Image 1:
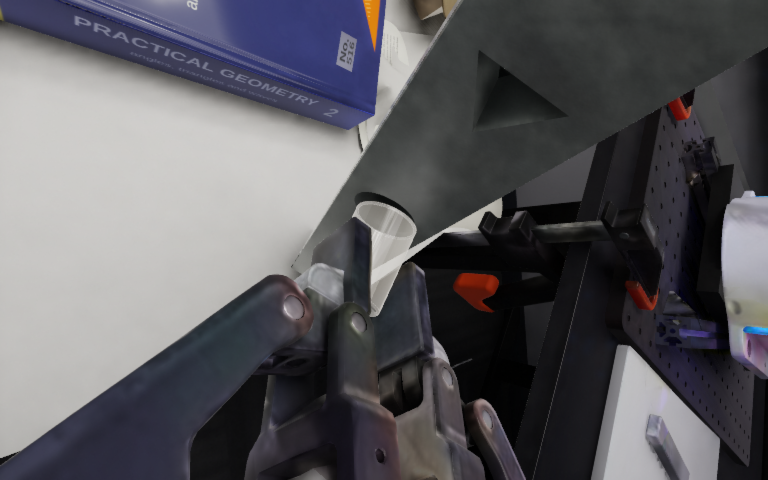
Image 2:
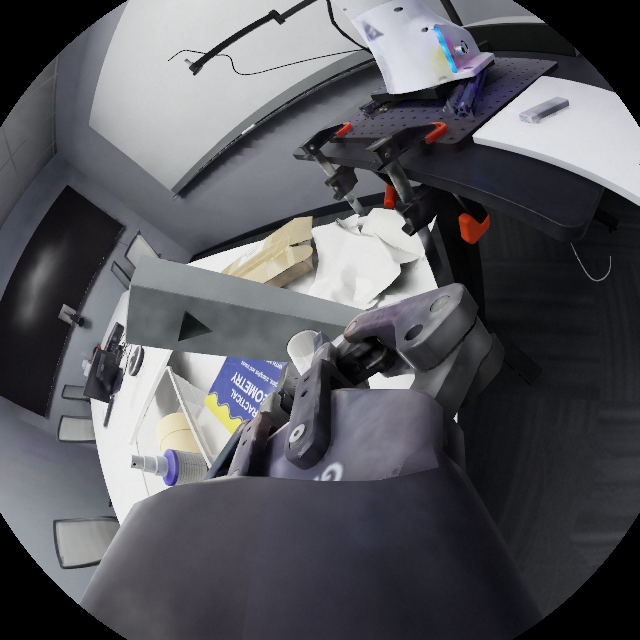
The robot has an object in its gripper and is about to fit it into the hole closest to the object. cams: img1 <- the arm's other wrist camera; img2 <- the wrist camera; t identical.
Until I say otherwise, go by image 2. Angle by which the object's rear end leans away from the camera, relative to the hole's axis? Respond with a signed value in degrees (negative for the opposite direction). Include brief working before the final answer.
If it were straight, the object would be seen about 49° from end-on
It's seen about 45° from end-on
Its rear end leans 49 - 45 = 4° nearer to the camera, so its leading end points further from the camera
Final answer: -4
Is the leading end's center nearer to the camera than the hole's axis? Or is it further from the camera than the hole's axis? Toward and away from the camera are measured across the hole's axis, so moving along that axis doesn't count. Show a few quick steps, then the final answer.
Image 2: leading end at (304, 344), hole at (303, 344)
Image 1: leading end at (386, 220), hole at (384, 213)
Let g be the gap along the axis, d the offset away from image 2's camera, and s the offset to the right in image 2
s ≈ 0.1 mm
In image 2 it looks 0.6 mm out along the axis: 0.75 g + 0.66 d = 0.6
In image 1 it looks 1.9 mm across the axis (right is positive): -0.77 d + 0.64 s = 1.9
Solving: g = 2.9 mm, d = -2.4 mm
Final answer: nearer
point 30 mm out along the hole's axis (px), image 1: (347, 281)
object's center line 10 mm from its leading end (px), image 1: (376, 242)
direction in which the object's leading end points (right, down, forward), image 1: [0.37, -0.84, 0.40]
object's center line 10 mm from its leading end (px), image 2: (309, 354)
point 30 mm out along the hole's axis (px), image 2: (322, 376)
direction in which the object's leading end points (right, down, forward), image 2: [-0.40, -0.55, 0.74]
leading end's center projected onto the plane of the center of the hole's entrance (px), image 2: (302, 341)
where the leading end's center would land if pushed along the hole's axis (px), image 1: (389, 214)
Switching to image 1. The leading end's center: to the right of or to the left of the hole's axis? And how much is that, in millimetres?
1.9 mm right
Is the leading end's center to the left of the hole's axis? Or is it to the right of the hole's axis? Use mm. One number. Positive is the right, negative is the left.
1.9
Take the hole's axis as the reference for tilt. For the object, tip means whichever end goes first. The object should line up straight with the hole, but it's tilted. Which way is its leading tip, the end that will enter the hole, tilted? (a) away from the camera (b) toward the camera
a
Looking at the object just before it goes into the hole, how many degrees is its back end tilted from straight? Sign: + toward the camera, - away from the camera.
+2°
